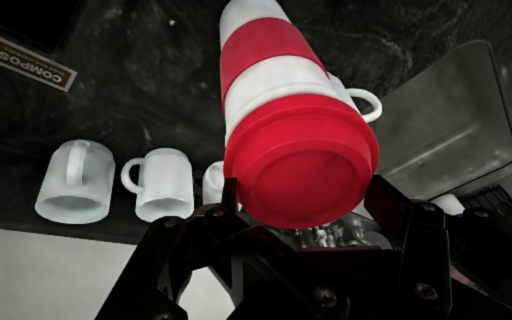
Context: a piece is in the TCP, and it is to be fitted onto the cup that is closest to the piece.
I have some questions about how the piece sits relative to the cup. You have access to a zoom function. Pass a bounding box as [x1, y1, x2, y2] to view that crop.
[180, 30, 400, 250]
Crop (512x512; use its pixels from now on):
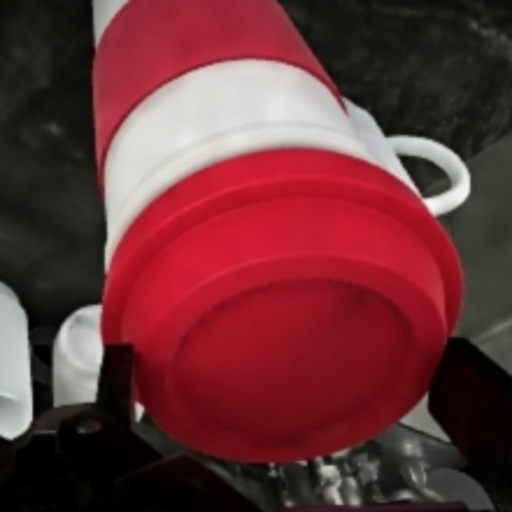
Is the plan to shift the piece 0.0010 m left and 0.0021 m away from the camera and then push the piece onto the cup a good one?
Not yet. Tilt the piece's rear end 4 degrees right and 14 degrees away from the camera, pivoting on its leading end. Then make that move, and slide it straight on.
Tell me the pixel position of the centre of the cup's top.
(255, 260)
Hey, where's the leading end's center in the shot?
(272, 298)
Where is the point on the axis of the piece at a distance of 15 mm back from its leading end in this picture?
(280, 335)
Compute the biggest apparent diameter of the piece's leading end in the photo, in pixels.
341
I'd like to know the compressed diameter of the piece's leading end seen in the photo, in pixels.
252
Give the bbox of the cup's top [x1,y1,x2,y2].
[108, 141, 403, 344]
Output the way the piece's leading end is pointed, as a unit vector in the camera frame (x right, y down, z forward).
[-0.04, -0.66, 0.75]
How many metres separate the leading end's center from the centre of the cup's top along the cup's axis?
0.0161 m
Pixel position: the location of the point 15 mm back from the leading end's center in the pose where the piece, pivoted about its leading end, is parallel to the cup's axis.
(286, 342)
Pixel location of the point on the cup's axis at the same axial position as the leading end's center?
(269, 303)
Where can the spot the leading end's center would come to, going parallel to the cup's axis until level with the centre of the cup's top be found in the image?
(257, 255)
